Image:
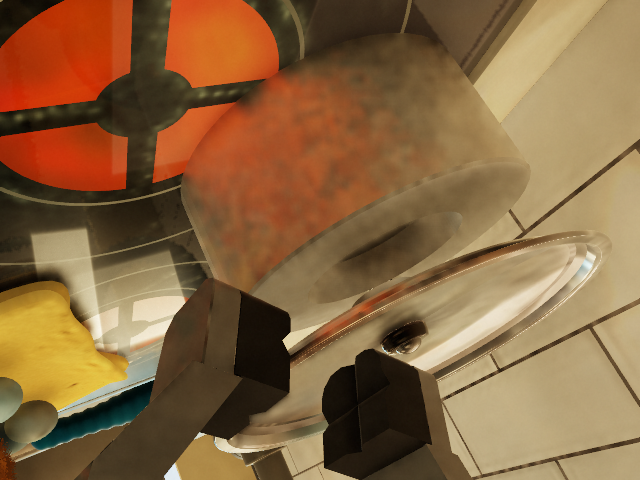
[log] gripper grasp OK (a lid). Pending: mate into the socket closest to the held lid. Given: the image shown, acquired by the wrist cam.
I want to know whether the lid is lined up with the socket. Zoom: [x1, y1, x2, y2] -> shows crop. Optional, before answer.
[230, 120, 520, 410]
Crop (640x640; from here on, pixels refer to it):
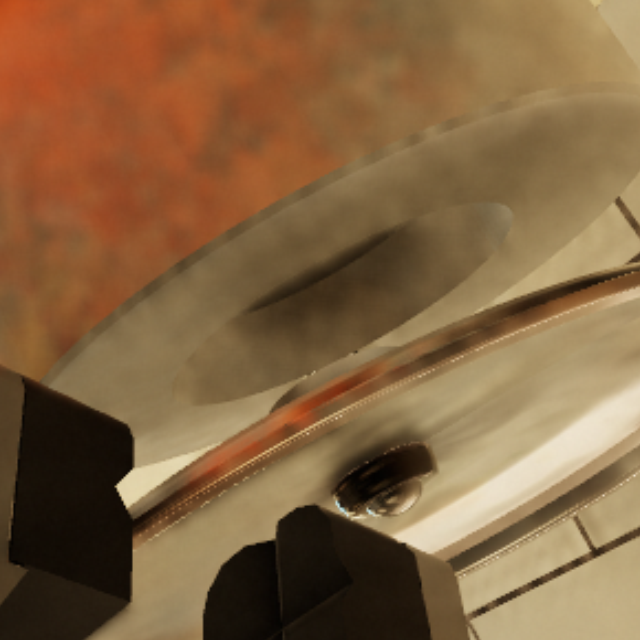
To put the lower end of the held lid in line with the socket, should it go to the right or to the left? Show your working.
Leading end at (337, 389), socket at (343, 311)
Gap along the axis ≈ 6.8 mm
Pushed straight in, it lands at (308, 335)
Its miss has a component of 42.3 px to the left
Scale that way ≈ 9.14 px/mm
Offset = 42.3 / 9.14 = 4.6 mm
So: Right
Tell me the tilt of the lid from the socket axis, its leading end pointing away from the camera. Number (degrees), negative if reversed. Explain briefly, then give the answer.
If it were straight, the lid would be seen about 79° from end-on
It's seen about 72° from end-on
Its tail end leans 79 - 72 = 7° nearer to the camera, so its leading end points further from the camera
So: +7
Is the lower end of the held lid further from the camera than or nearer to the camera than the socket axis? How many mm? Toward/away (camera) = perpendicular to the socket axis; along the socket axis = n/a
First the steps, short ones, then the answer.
Leading end at (337, 389), socket at (343, 311)
Gap along the axis ≈ 6.8 mm
Pushed straight in, it lands at (308, 335)
Its miss has a component of 5.2 px further from the camera
Scale that way ≈ 2.25 px/mm
Offset = 5.2 / 2.25 = 2.3 mm
So: Further, 2.3 mm
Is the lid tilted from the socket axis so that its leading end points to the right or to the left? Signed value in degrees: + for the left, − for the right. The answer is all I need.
0
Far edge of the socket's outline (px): (361, 348)
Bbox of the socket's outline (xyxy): [172, 202, 513, 405]
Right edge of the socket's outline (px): (513, 219)
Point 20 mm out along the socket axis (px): (435, 476)
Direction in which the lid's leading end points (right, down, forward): [-0.40, -0.80, 0.44]
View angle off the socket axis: 76°
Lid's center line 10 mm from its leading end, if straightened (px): (382, 471)
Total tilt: 7°
